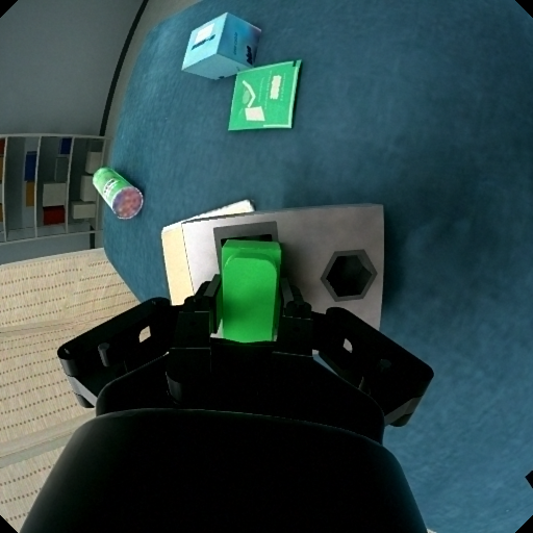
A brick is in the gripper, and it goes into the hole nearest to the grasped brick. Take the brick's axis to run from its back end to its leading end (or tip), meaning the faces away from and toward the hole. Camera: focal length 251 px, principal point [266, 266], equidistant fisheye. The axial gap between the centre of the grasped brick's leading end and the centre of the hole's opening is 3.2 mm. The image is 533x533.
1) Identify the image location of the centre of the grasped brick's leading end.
[250, 288]

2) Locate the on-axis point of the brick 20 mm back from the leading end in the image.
[249, 301]

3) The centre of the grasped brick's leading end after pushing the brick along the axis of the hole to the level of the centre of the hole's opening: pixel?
[251, 287]

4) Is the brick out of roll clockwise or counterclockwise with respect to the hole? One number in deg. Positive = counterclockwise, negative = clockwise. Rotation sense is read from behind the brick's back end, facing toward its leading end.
-9

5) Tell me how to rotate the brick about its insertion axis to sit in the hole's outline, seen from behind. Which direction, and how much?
Counterclockwise, 9 degrees

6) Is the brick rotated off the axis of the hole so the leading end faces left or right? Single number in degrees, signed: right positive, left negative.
-4

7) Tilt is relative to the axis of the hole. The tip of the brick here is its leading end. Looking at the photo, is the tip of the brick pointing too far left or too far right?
It's pointing too far left.

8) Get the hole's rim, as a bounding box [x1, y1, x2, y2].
[220, 233, 280, 328]

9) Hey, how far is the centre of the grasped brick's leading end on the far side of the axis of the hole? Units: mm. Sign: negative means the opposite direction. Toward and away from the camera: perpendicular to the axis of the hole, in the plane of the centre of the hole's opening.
1.8

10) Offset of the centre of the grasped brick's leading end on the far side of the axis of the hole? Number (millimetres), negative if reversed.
1.8

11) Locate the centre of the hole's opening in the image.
[251, 284]

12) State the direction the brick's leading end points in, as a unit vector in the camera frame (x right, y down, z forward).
[-0.03, -0.28, 0.96]

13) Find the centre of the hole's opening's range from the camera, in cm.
16.7 cm

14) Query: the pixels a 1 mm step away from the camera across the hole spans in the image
1.4

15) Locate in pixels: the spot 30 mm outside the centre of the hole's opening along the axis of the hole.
[245, 303]
